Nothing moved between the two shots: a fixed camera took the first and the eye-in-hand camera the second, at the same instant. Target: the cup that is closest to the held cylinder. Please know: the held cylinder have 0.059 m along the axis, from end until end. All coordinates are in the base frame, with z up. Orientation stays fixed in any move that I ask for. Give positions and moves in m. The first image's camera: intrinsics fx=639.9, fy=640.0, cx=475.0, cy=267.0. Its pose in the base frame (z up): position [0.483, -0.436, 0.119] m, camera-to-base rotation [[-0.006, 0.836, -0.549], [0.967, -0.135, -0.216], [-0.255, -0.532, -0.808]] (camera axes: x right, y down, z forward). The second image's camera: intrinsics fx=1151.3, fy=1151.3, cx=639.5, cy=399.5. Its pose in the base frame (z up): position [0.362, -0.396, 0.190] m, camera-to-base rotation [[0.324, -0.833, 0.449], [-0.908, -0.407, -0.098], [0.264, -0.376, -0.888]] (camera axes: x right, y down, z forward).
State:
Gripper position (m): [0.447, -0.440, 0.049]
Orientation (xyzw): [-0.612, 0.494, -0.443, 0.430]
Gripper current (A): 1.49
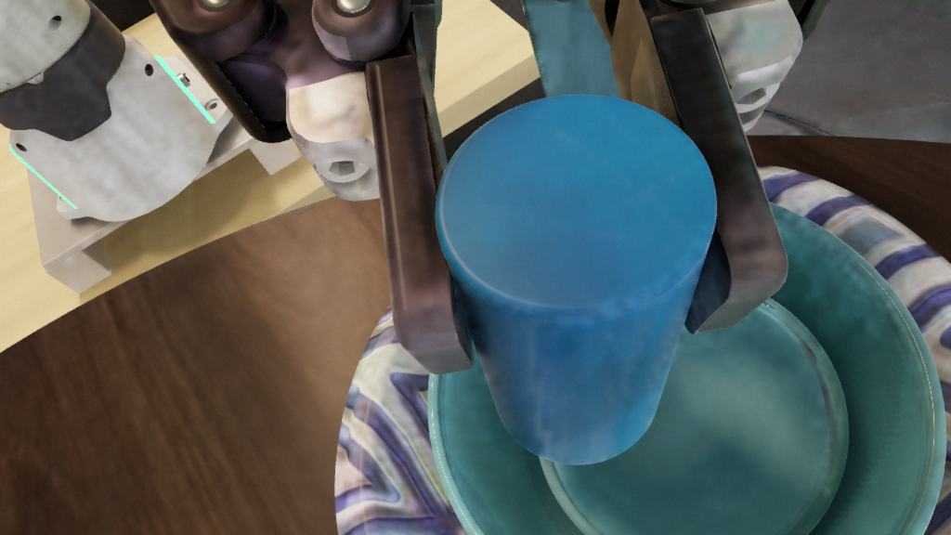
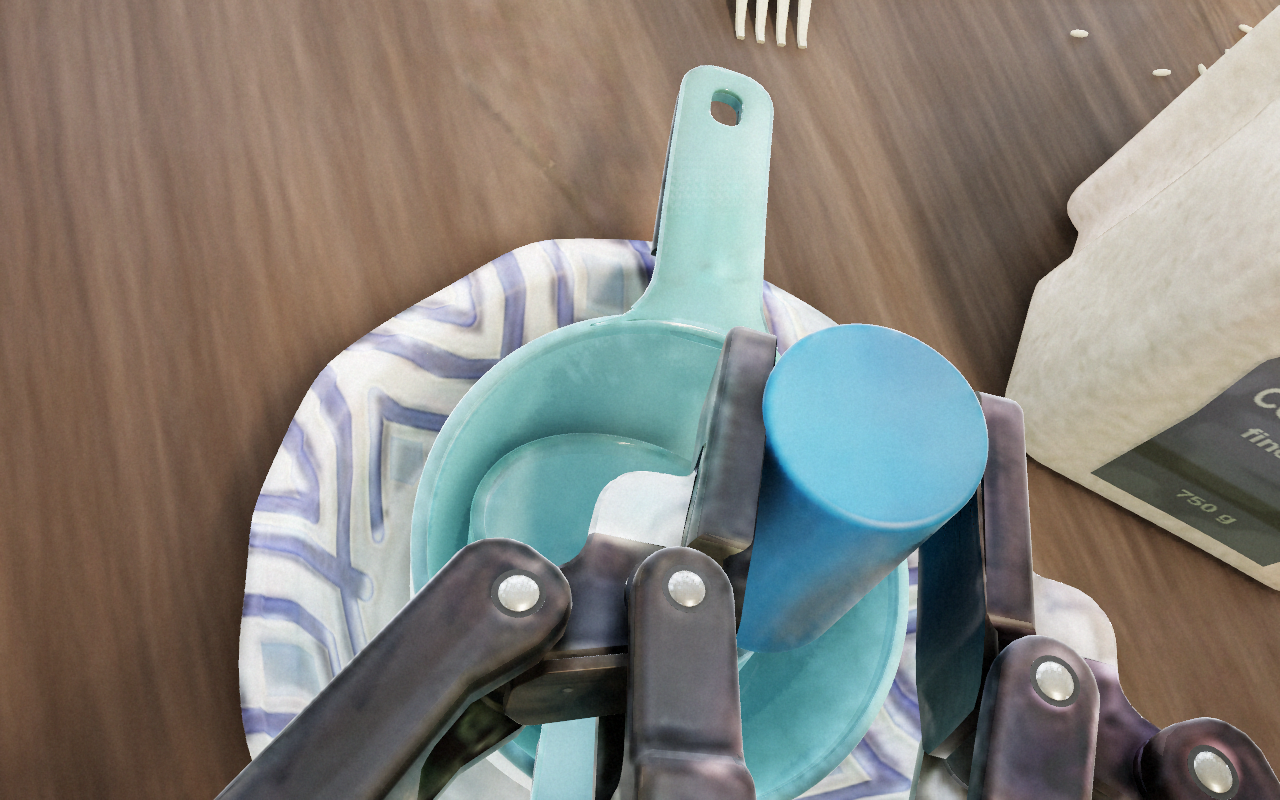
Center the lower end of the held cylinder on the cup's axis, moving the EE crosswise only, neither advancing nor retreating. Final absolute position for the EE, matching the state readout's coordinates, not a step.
[0.445, -0.425, 0.049]
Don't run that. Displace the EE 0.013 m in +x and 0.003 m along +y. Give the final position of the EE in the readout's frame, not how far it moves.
[0.460, -0.437, 0.049]
